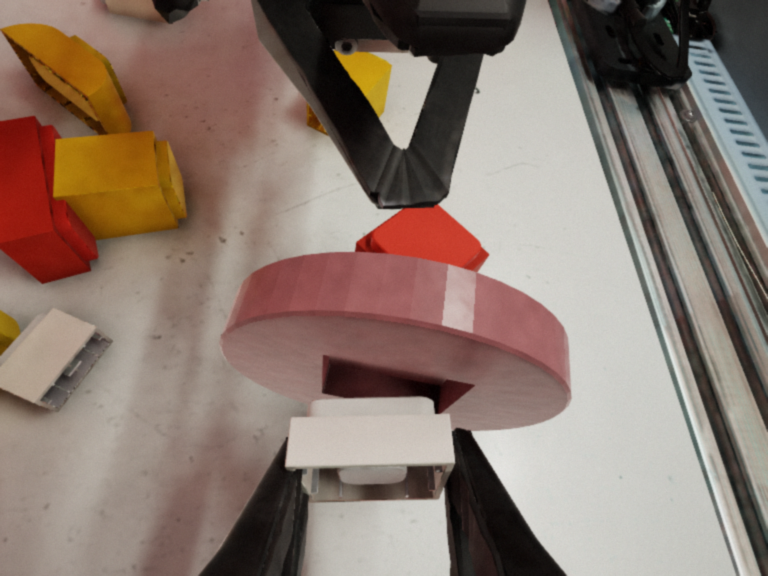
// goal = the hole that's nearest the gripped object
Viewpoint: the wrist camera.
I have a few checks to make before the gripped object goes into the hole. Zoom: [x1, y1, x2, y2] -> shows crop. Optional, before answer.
[210, 276, 510, 576]
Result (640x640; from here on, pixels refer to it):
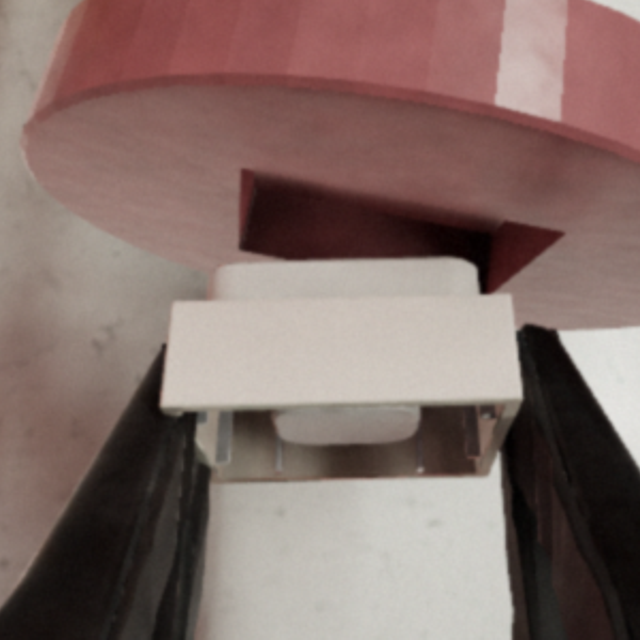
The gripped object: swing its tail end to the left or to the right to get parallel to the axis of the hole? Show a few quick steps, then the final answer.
Leading end at (345, 307)
10 mm back along its center line: (346, 402)
If it were straight, that would be at (329, 404)
The difference has a component of 16.3 px to the right
At about 9.62 px/mm, that's 16.3 / 9.62 = 1.7 mm
Its tail end leans asin(1.7 / 10) = 10° that way, so its leading end points to the left
So: Left
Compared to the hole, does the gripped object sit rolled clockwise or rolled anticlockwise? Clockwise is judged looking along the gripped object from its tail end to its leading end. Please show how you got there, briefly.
Across its leading end, its midline runs from (222, 310) to (468, 304)
Matched to the hole, that would run from (221, 303) to (466, 311)
So it's rolled about 9° anticlockwise
So: Anticlockwise
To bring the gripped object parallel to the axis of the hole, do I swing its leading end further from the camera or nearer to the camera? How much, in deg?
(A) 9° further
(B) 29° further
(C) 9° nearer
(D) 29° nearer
C
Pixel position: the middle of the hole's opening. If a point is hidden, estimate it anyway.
(381, 242)
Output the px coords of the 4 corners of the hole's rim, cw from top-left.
(240, 167), (567, 232), (486, 298), (238, 250)
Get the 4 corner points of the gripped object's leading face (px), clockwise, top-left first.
(204, 260), (480, 254), (460, 345), (237, 350)
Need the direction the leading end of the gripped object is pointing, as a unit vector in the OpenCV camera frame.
[-0.02, -0.79, 0.61]
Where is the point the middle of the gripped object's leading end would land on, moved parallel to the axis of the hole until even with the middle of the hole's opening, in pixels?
(357, 239)
